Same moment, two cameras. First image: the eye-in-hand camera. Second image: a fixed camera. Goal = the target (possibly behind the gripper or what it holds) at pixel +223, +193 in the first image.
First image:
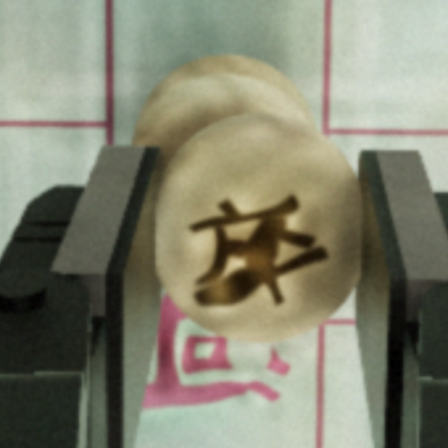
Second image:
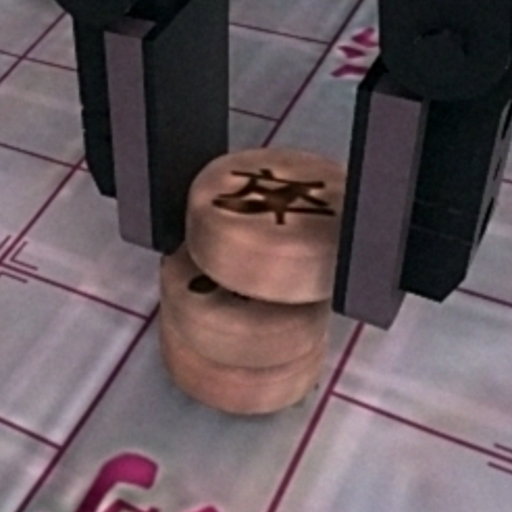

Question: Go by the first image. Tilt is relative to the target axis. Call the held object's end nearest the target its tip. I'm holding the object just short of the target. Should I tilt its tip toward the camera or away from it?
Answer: Toward the camera.
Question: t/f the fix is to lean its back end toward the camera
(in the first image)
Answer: false
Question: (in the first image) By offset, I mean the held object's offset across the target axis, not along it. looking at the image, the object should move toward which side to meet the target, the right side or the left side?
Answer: the left side
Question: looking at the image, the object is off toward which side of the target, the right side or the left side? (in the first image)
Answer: the right side
